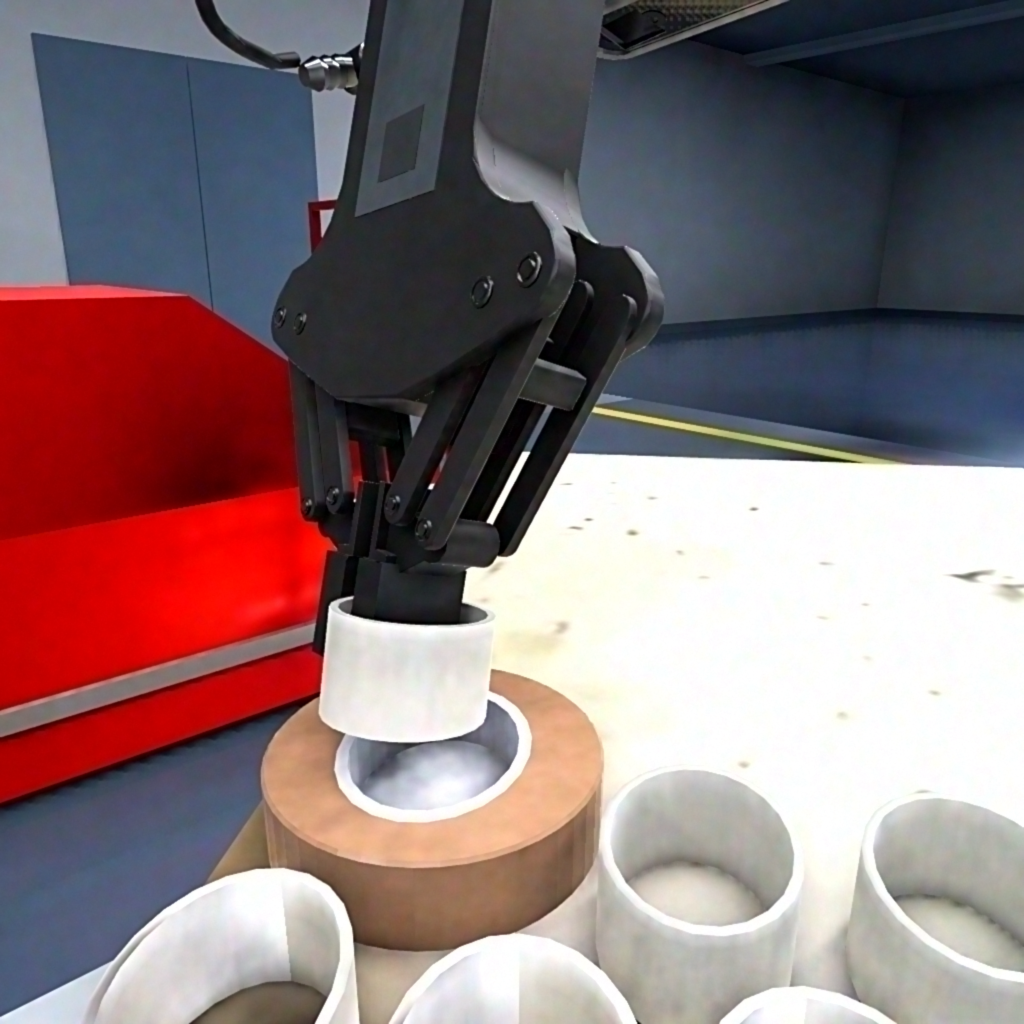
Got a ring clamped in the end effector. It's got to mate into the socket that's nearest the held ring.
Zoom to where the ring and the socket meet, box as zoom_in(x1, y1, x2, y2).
zoom_in(230, 480, 690, 940)
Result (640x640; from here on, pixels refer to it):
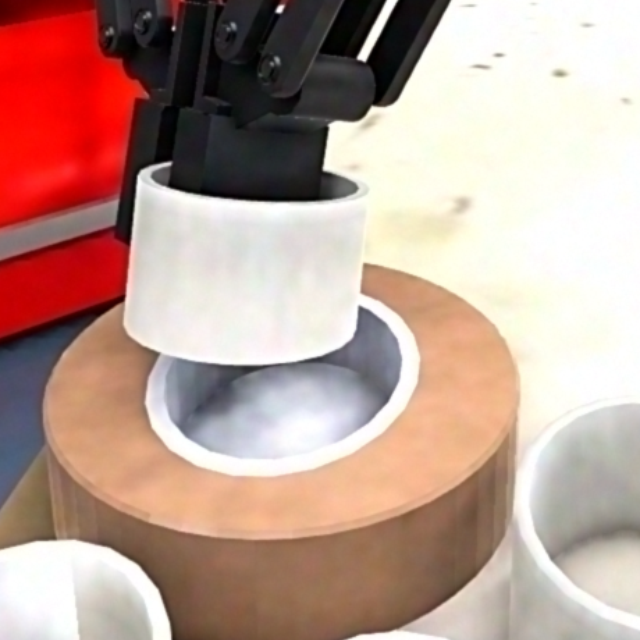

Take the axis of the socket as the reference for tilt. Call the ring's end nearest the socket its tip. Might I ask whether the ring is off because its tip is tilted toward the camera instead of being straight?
Yes

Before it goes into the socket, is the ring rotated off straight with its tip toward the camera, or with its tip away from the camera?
It's rotated with its tip toward the camera.

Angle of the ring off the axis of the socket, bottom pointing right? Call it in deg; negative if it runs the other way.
-8

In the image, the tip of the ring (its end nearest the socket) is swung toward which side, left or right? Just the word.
left

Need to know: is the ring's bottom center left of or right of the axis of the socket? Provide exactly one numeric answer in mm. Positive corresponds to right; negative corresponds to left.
-5.1

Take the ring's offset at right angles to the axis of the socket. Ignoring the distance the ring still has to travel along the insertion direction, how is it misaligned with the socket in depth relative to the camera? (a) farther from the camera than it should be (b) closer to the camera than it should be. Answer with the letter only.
a

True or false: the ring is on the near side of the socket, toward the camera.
False
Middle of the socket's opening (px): (285, 367)
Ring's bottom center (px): (242, 322)
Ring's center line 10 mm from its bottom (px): (250, 242)
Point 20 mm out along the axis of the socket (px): (281, 220)
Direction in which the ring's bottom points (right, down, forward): [-0.10, 0.99, 0.03]
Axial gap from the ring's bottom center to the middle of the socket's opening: 5.1 mm
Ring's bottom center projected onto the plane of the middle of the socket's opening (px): (244, 358)
